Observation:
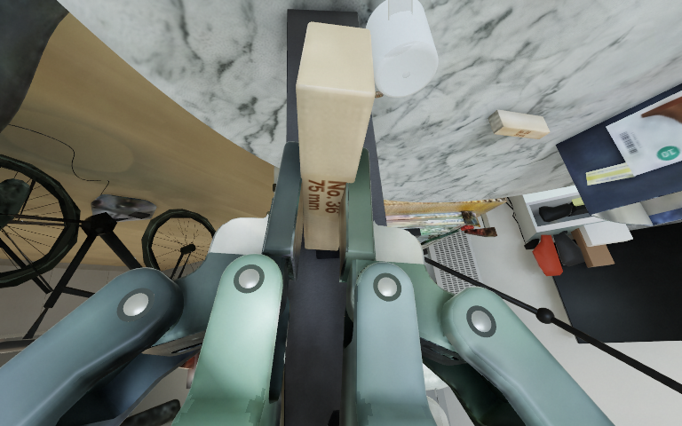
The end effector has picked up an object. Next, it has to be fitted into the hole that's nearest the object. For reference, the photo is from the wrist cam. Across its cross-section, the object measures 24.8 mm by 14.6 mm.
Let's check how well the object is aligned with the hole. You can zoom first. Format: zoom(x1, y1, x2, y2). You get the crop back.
zoom(160, 10, 500, 350)
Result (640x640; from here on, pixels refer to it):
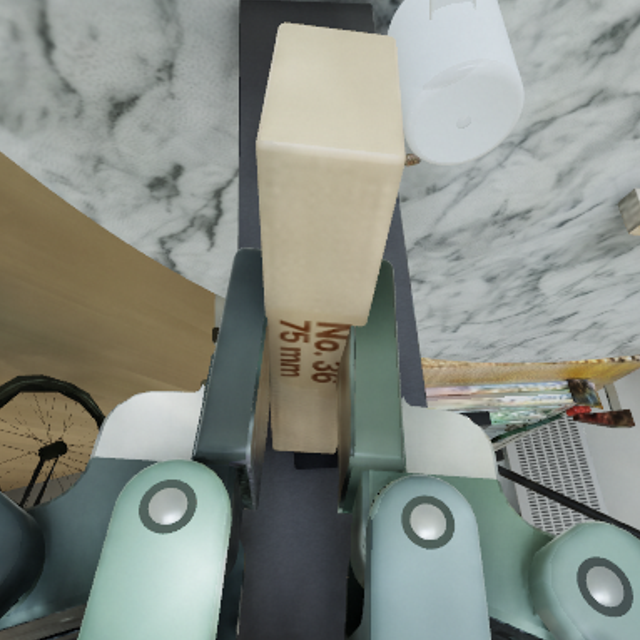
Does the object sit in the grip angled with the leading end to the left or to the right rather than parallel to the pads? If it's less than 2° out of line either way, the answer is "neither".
neither
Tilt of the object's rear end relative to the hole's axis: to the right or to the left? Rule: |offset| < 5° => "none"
none
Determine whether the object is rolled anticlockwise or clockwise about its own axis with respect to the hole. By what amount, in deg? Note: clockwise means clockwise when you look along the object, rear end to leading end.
Clockwise, 6°
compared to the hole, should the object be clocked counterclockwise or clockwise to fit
counterclockwise
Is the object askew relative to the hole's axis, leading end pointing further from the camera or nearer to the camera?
Nearer
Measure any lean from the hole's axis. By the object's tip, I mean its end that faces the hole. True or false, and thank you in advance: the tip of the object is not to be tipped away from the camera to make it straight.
False
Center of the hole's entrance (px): x=327, y=412
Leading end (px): x=307, y=405
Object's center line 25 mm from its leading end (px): x=312, y=346
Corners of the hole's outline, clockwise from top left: x=290, y=362, x=358, y=360, x=367, y=465, x=294, y=469
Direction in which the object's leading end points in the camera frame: [-0.10, 0.51, 0.85]
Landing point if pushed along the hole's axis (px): x=307, y=412
